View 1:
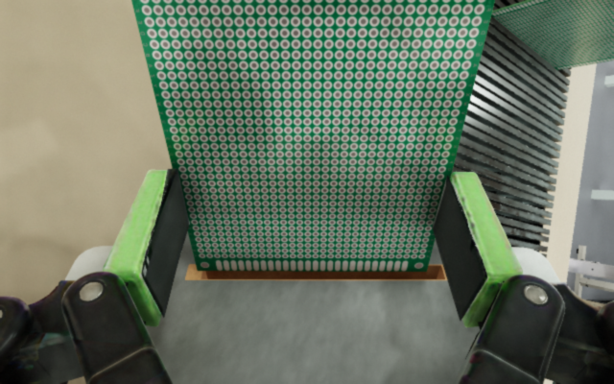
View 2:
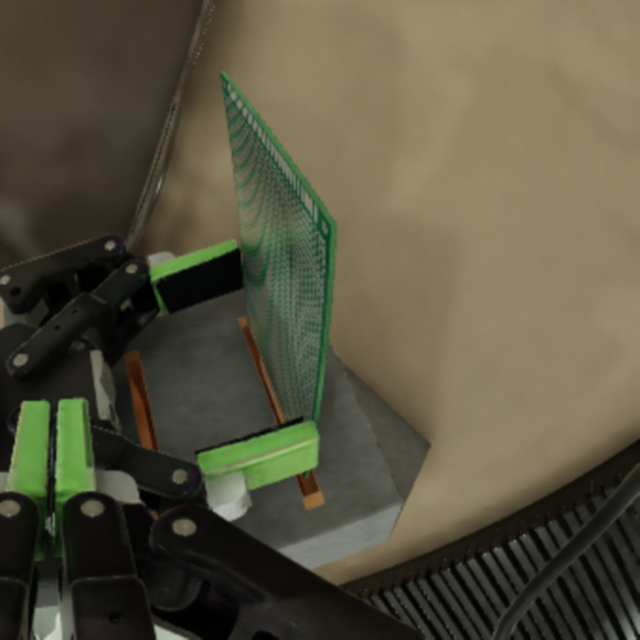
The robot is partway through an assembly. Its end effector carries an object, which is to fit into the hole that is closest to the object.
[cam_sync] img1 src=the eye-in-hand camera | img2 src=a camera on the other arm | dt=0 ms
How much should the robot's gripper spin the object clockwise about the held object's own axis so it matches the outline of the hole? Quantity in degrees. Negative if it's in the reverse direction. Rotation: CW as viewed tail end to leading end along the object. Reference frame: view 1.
0
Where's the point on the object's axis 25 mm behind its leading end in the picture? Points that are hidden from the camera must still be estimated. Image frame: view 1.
[311, 216]
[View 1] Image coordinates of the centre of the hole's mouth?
[322, 272]
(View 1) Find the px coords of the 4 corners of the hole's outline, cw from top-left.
[203, 265], [441, 265], [445, 279], [200, 279]
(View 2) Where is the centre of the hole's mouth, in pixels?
[278, 401]
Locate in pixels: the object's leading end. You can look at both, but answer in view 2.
[276, 392]
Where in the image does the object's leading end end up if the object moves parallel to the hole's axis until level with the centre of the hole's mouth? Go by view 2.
[276, 393]
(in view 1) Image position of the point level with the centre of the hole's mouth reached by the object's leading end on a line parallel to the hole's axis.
[311, 271]
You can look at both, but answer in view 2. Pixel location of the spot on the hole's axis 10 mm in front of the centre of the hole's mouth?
[277, 388]
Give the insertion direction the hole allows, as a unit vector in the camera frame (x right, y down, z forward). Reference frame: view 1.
[0.00, 0.74, 0.67]
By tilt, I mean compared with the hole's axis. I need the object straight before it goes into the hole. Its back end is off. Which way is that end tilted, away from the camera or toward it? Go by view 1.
Away from the camera.
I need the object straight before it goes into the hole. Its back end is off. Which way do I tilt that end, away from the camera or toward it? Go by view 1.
Toward the camera.
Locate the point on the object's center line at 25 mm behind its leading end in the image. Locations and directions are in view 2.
[276, 355]
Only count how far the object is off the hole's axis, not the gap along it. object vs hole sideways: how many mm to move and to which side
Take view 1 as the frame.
3.9 mm, right
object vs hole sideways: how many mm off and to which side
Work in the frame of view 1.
3.9 mm, left
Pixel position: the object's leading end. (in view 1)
[311, 269]
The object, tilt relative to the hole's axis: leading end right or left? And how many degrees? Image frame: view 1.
0°
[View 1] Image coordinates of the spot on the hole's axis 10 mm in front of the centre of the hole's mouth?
[323, 253]
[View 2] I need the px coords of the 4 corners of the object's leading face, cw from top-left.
[246, 321], [250, 320], [308, 477], [304, 478]
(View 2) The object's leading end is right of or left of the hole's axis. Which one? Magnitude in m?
0.0006 m left
